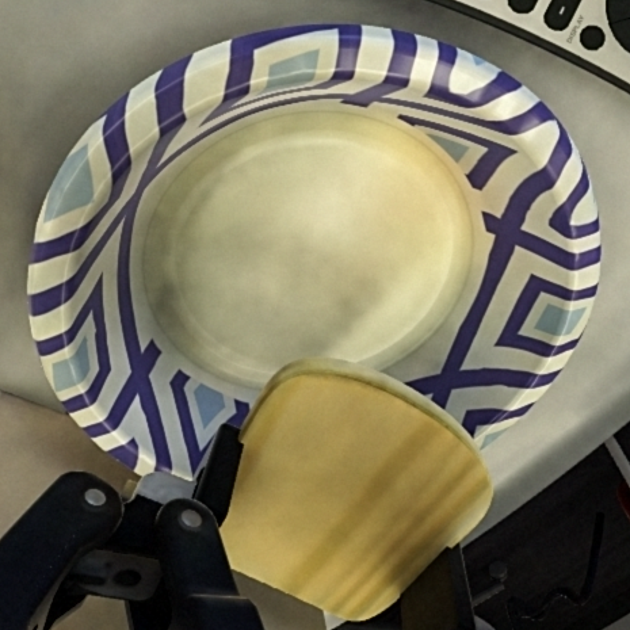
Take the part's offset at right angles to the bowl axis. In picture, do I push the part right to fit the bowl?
Yes

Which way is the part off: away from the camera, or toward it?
away

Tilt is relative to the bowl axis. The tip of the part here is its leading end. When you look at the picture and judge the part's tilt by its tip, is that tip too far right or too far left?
The tip is too far right.

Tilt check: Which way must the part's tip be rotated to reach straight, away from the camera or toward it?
The tip must be rotated 18° toward the camera.

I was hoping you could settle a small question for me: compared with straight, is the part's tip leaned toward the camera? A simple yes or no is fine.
No
